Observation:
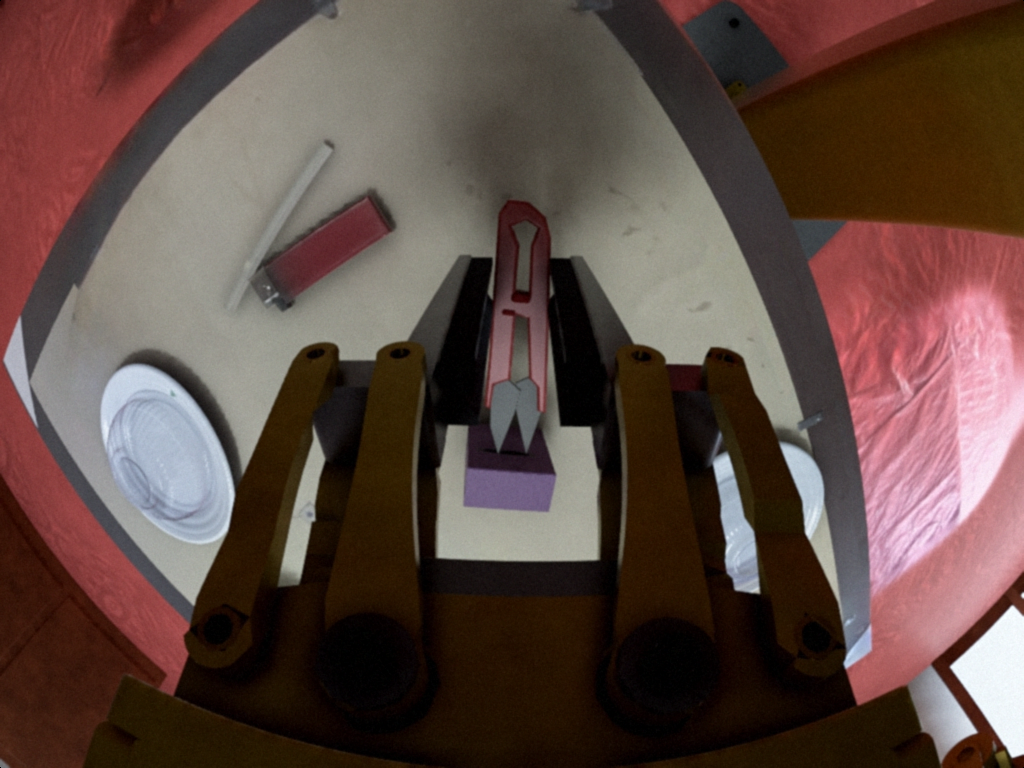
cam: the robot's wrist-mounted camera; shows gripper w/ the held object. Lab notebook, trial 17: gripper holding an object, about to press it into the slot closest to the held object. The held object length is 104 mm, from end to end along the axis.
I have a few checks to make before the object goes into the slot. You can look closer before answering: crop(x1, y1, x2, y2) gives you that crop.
crop(360, 270, 610, 520)
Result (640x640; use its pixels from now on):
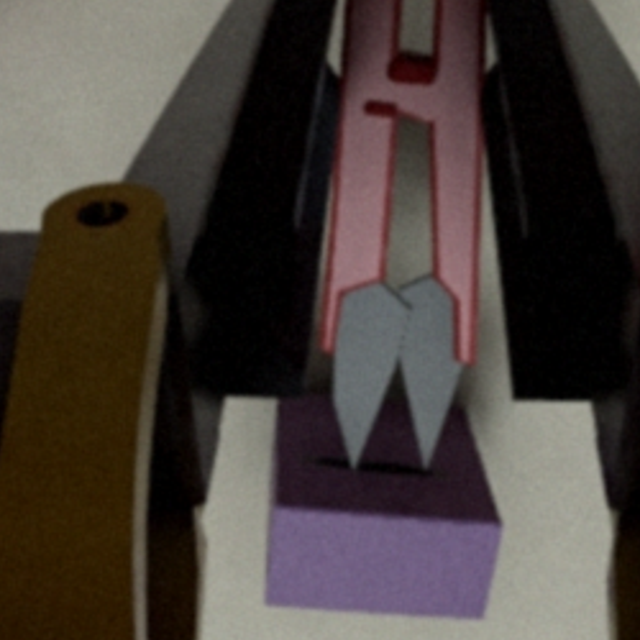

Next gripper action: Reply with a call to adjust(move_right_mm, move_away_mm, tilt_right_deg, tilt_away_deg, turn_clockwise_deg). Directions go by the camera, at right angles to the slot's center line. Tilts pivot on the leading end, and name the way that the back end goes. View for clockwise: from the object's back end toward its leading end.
adjust(-2.5, 9.1, 4, 9, 0)
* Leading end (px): (389, 470)
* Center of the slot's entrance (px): (375, 467)
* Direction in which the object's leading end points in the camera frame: [-0.05, 0.89, 0.46]
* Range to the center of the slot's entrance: 20.1 cm
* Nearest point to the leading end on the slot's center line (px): (378, 444)
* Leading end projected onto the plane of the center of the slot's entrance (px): (385, 493)
